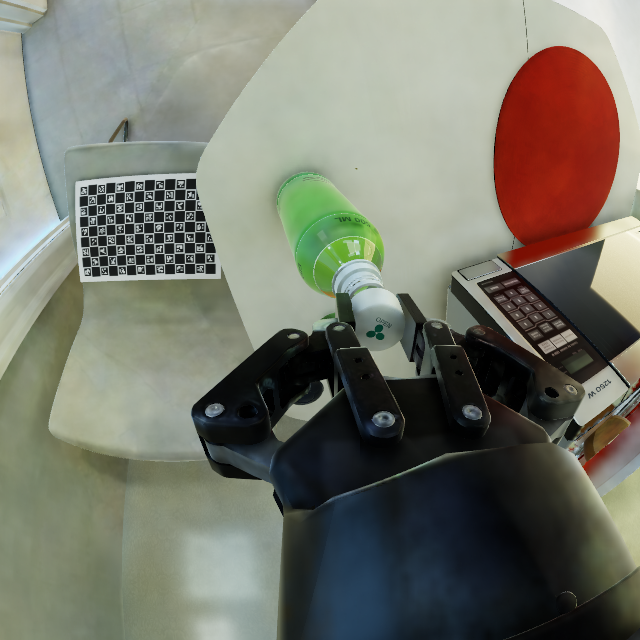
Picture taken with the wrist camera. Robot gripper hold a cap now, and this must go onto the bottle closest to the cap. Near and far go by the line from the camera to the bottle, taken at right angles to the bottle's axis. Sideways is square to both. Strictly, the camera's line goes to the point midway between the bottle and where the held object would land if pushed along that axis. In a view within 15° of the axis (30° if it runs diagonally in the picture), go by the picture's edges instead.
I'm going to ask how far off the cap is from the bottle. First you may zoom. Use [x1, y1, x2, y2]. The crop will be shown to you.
[330, 250, 430, 350]
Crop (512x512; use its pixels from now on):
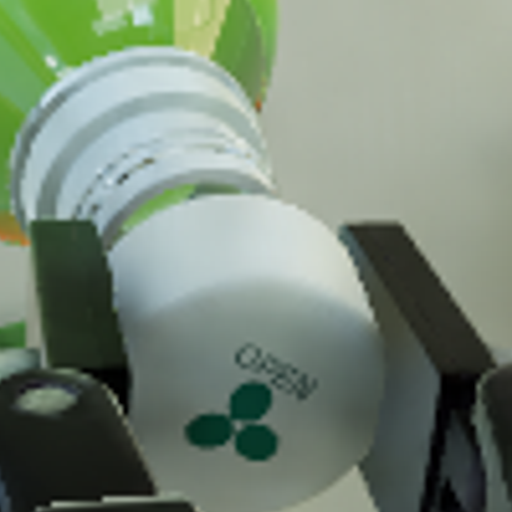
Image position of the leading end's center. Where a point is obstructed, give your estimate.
x=221, y=313
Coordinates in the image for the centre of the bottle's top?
x=190, y=259
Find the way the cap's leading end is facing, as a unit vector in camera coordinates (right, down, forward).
[0.00, -0.55, 0.83]
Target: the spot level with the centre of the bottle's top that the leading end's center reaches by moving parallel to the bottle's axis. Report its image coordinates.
x=178, y=239
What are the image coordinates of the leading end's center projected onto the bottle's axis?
x=233, y=334
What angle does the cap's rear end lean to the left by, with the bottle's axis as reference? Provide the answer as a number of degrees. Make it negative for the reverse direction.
8.2
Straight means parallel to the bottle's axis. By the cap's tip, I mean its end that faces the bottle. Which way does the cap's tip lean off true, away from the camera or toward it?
Away
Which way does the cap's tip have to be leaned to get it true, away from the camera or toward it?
Toward
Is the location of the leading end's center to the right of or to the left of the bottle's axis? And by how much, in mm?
0 mm
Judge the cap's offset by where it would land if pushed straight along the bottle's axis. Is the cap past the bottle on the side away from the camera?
No
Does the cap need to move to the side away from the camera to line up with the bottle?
Yes
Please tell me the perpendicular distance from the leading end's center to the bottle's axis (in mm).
4 mm
